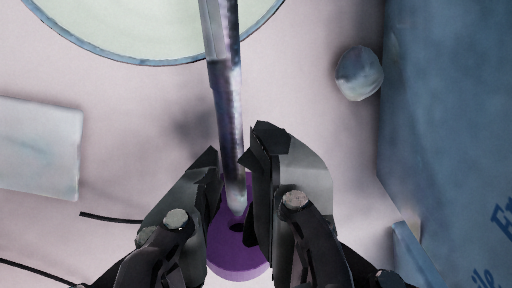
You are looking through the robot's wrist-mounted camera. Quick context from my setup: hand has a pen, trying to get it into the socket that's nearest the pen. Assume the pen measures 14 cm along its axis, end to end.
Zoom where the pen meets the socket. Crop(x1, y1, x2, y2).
crop(200, 140, 300, 240)
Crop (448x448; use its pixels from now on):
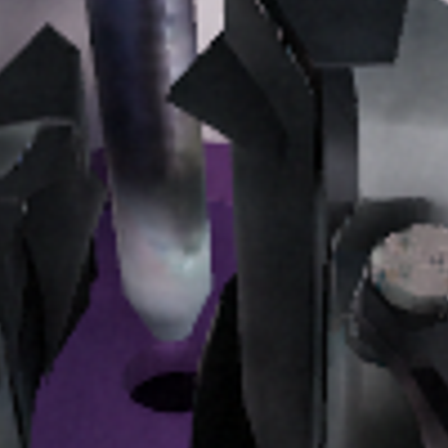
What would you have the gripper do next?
Tilt the pen's back end 3° right and 13° closer to the camera, pivoting on its leading end. Then slide it straight in.
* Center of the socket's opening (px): [176, 376]
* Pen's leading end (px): [172, 332]
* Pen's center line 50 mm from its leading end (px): [143, 51]
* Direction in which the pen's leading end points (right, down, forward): [0.02, 0.73, 0.68]
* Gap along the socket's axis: 14.8 mm
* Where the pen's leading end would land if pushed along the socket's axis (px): [172, 372]
